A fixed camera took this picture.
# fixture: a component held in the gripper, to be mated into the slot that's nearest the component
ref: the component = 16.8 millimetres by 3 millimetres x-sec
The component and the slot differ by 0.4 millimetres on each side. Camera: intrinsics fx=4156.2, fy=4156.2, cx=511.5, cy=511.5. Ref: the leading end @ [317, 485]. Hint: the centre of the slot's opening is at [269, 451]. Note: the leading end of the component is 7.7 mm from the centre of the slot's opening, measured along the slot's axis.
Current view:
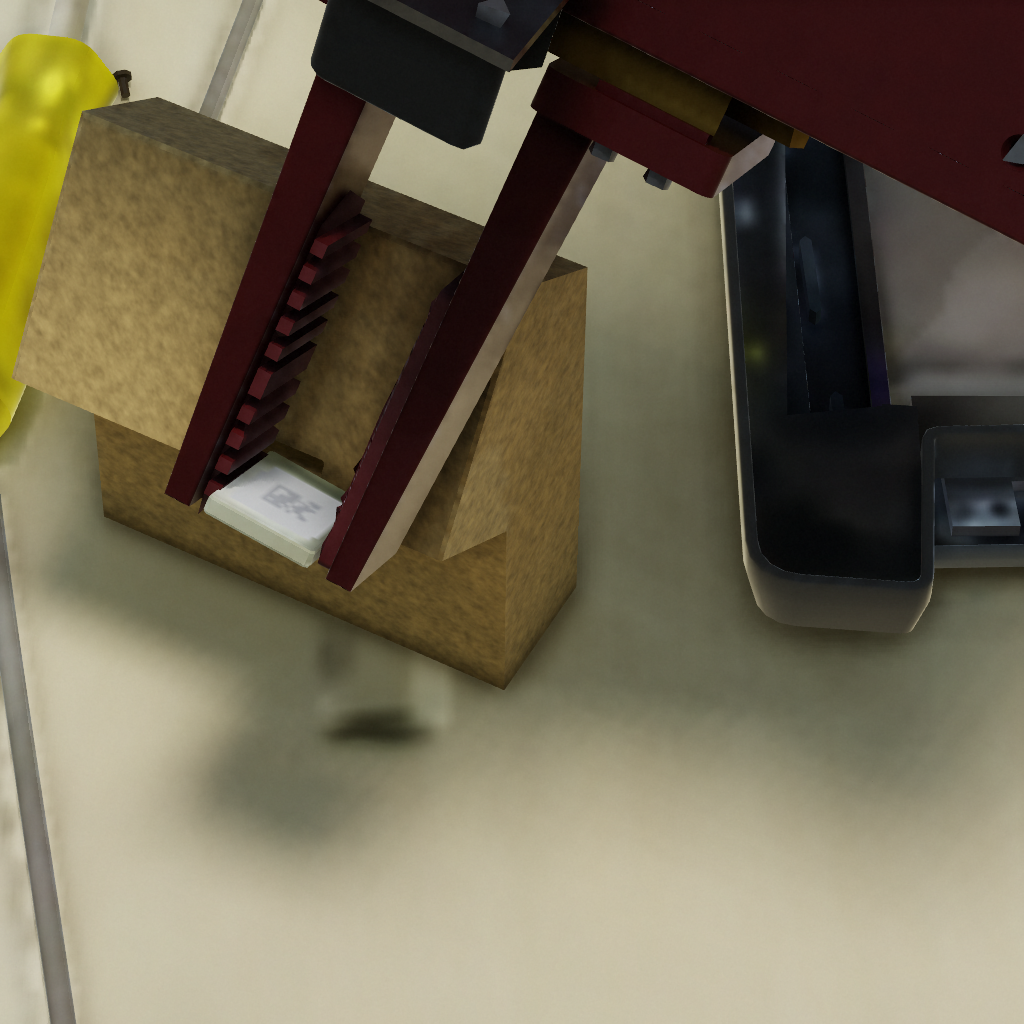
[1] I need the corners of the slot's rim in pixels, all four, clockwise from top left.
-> [221, 417], [325, 461], [318, 484], [214, 440]
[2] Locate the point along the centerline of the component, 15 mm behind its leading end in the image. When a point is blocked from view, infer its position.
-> [283, 511]
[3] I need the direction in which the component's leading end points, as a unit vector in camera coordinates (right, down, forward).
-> [0.28, -0.25, 0.93]
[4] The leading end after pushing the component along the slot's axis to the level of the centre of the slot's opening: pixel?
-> [340, 476]
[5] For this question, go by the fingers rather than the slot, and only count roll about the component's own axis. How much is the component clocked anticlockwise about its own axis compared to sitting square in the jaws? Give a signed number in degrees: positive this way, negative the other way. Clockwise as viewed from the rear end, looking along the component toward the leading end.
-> -1
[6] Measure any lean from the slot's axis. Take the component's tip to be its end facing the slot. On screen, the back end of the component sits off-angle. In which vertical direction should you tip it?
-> Up
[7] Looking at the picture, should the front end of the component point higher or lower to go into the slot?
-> lower
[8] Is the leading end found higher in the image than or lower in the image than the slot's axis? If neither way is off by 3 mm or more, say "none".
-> Lower
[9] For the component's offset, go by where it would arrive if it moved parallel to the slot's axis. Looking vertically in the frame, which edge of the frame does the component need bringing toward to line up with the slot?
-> The top edge
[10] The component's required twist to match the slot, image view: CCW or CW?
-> CCW
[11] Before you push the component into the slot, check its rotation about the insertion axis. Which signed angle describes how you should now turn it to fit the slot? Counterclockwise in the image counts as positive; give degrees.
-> +9°
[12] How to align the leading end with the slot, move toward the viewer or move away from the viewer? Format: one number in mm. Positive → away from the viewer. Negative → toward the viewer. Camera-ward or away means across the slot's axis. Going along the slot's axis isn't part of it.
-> +9.4
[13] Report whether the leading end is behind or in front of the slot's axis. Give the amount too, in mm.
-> 9.4 mm in front
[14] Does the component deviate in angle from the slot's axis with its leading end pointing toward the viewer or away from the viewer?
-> Away
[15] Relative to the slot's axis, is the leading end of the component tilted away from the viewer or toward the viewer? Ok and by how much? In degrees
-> 4 degrees away
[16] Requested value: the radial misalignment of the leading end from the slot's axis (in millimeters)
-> 11.7
